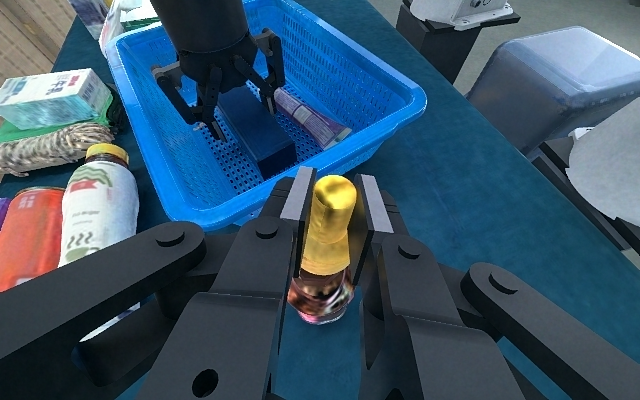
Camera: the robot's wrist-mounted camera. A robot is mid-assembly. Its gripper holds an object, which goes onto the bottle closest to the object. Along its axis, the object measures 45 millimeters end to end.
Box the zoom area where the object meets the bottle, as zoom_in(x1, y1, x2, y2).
zoom_in(240, 150, 400, 310)
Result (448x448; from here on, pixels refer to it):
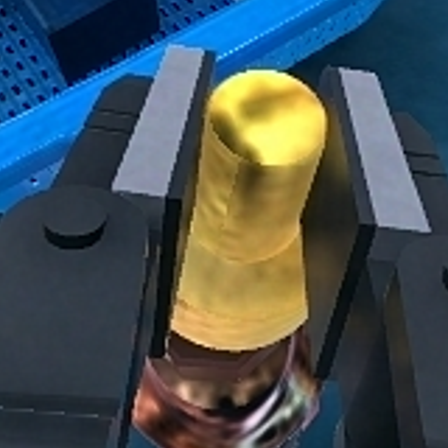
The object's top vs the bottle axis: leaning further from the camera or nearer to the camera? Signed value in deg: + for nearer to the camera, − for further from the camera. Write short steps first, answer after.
If it were straight, the object would be seen about 20° from end-on
It's seen about 24° from end-on
Its top leans 24 - 20 = 4° further from the camera, so its lower end points nearer to the camera
Answer: -4
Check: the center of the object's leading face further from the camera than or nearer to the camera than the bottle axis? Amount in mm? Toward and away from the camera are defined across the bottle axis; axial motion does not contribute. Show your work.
Lower end at [230, 257], bottle at [212, 293]
Gap along the axis ≈ 8.3 mm
Pushed straight on, it lands at [230, 271]
Its miss has a component of 21.0 px further from the camera
Scale that way ≈ 5.0 px/mm
Offset = 21.0 / 5.0 = 4.2 mm
Answer: Further, 4.2 mm
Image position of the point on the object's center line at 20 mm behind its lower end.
[243, 206]
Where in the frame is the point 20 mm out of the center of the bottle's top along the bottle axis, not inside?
[208, 259]
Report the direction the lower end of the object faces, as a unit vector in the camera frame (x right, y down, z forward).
[-0.10, 0.55, 0.83]
